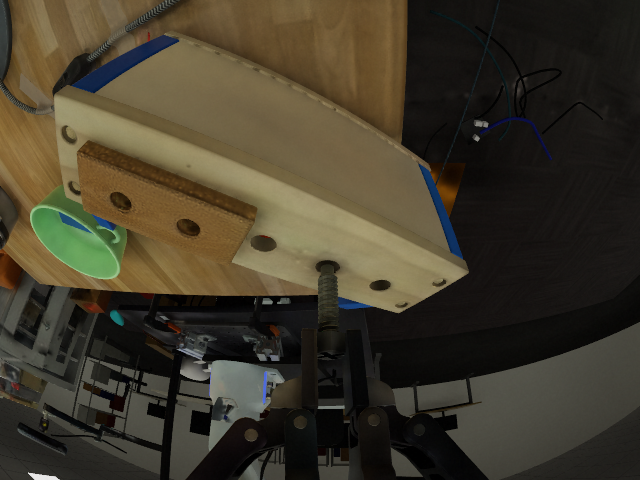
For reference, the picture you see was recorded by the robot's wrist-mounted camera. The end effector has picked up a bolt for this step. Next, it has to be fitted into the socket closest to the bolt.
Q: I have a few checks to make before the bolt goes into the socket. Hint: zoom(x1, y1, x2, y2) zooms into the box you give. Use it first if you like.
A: zoom(260, 220, 380, 340)
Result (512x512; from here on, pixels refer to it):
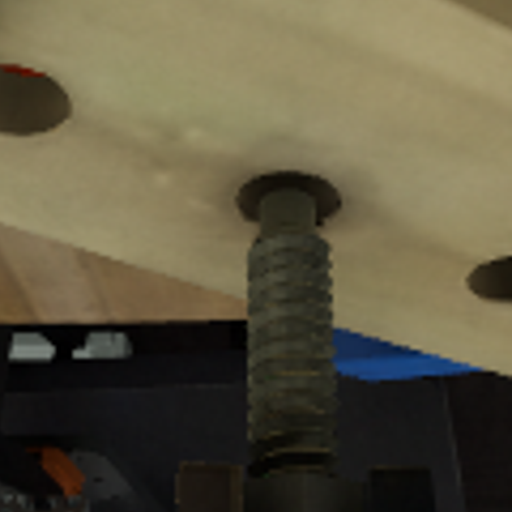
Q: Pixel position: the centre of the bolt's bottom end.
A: (287, 201)
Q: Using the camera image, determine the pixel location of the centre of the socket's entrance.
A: (287, 202)
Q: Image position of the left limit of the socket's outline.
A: (235, 202)
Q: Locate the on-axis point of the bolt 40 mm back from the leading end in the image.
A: (294, 488)
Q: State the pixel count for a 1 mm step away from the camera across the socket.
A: 4.1
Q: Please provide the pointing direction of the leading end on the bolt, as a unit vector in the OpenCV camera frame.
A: [-0.01, -0.79, 0.61]
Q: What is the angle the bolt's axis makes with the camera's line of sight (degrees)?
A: 58.1 degrees
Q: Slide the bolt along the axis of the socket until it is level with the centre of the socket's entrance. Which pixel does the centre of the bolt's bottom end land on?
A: (287, 194)
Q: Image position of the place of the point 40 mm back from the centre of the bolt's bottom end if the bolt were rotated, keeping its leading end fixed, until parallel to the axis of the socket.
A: (286, 485)
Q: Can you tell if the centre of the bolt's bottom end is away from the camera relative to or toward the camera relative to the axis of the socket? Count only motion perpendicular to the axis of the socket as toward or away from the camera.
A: toward
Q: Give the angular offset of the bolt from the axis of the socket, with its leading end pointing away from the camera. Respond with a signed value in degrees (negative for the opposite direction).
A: -1.8
